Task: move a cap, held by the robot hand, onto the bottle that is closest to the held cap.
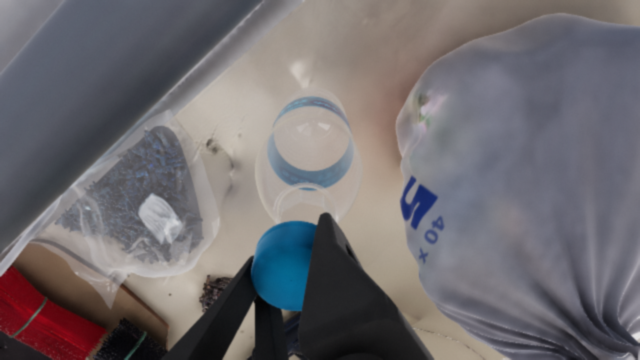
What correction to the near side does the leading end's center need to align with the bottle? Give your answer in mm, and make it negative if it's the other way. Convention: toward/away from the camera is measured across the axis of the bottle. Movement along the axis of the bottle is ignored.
2.3

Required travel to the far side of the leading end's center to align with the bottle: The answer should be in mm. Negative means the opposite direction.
-2.3

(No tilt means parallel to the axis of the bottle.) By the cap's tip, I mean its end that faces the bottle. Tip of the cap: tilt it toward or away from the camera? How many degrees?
Away, 6°

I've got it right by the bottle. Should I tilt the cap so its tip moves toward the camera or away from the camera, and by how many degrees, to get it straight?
Tip away from the camera, 6°

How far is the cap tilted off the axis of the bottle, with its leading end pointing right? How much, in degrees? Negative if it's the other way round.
0
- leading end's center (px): (297, 255)
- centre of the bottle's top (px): (305, 227)
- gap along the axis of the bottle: 19.2 mm
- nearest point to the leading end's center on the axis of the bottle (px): (303, 250)
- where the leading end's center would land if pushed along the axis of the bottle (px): (299, 231)
